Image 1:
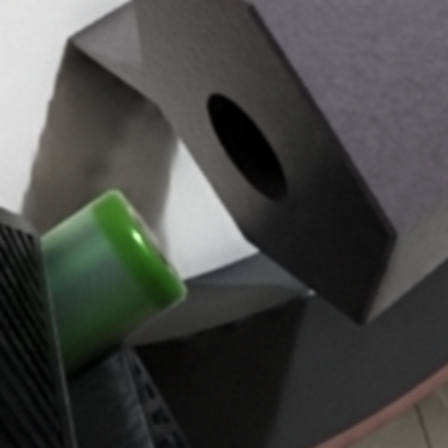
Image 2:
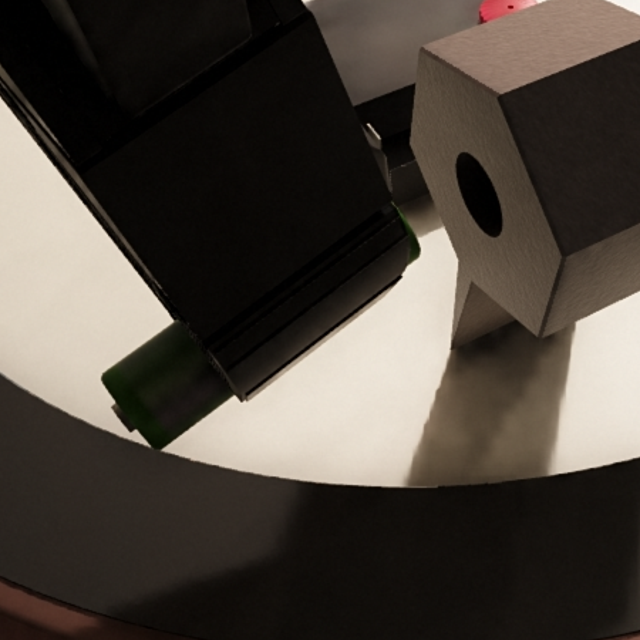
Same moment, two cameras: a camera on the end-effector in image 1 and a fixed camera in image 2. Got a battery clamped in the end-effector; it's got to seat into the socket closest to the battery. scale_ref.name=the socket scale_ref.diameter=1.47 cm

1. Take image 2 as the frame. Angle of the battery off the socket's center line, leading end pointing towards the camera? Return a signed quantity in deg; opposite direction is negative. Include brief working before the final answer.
If it were straight, the battery would be seen about 73° from end-on
It's seen about 79° from end-on
Its back end leans 79 - 73 = 6° away from the camera, so its leading end points towards the camera
Answer: 6
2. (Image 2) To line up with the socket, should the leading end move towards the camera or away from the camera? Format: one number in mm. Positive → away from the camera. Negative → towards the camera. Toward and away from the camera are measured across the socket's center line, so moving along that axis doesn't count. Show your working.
Image 2: leading end at (396, 218), socket at (478, 195)
Image 1: leading end at (154, 239), socket at (246, 148)
Let g be the gap along the axis, d the offset away from image 2's camera, and s the offset downward in image 2
s ≈ -1.7 mm
In image 2 it looks 13.0 mm out along the axis: 0.93 g + 0.36 d = 13.0
In image 1 it looks 2.5 mm across the axis (down is positive): -0.9 d + 0.44 s = 2.5
Solving: g = 15.4 mm, d = -3.6 mm
Answer: 3.6
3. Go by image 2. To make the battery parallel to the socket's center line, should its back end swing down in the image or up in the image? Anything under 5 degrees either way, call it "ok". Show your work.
Leading end at (396, 218)
50 mm back along its center line: (122, 418)
If it were straight, that would be at (81, 350)
The difference has a component of 80.0 px down in the image
At about 7.04 px/mm, that's 80.0 / 7.04 = 11.4 mm
Its back end leans asin(11.4 / 50) = 13° that way, so its leading end points up in the image
Answer: up
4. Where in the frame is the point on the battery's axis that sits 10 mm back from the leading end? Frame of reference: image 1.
(77, 291)
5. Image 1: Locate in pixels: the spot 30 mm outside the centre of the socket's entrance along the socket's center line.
(25, 297)
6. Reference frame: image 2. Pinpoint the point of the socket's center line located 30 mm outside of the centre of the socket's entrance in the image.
(309, 266)
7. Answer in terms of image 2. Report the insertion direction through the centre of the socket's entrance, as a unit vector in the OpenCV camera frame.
[0.85, -0.38, 0.37]
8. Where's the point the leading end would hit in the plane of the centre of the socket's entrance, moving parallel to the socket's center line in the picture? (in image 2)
(482, 182)
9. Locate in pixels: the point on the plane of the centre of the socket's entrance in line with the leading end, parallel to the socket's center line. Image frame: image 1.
(266, 162)
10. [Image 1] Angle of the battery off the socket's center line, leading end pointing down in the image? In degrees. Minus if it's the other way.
0
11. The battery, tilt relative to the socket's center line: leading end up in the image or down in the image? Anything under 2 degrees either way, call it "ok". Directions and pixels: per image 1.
ok
